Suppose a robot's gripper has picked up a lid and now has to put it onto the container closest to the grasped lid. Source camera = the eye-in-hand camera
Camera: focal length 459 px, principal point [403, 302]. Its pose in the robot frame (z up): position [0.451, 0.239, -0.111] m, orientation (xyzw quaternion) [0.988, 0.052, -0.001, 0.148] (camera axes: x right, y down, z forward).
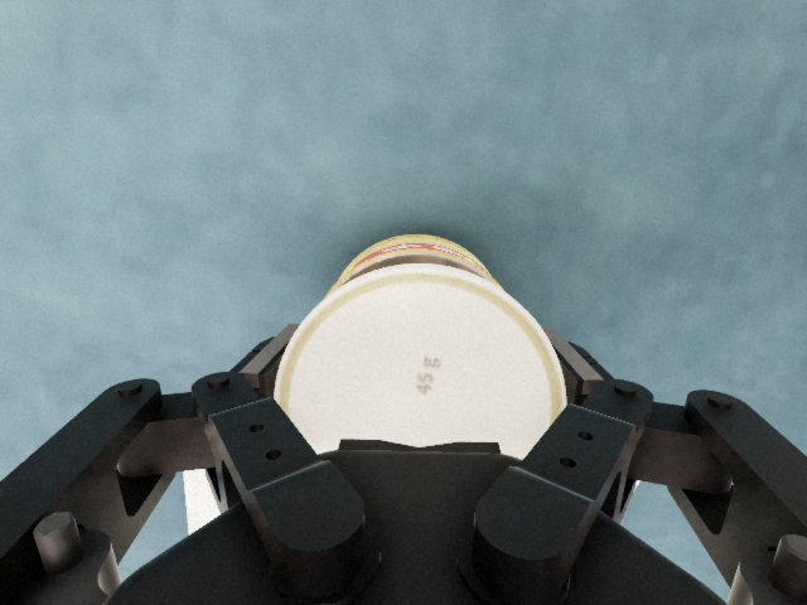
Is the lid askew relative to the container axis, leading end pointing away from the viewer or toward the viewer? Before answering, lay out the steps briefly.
If it were straight, the lid would be seen about 29° from end-on
It's seen about 22° from end-on
Its tail end leans 29 - 22 = 7° toward the viewer, so its leading end points away from the viewer
So: Away
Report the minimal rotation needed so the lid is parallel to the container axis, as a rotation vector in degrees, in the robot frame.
[7, 1, 0]
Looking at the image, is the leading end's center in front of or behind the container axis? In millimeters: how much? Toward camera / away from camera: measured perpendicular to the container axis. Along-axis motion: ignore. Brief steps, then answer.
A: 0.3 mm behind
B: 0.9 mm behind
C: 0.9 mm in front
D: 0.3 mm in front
Leading end at [418, 399], container at [416, 356]
Gap along the axis ≈ 27.9 mm
Pushed straight on, it lands at [417, 358]
Its miss has a component of 2.6 px away from the viewer
Scale that way ≈ 2.76 px/mm
Offset = 2.6 / 2.76 = 0.9 mm
So: B
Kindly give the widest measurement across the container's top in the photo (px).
217 px
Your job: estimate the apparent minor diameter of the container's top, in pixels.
197 px
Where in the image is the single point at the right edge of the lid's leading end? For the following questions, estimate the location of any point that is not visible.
[556, 397]
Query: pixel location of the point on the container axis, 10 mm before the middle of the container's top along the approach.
[416, 368]
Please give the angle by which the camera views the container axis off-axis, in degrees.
24°
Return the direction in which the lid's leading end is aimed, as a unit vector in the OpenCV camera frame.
[0.03, -0.17, 0.98]
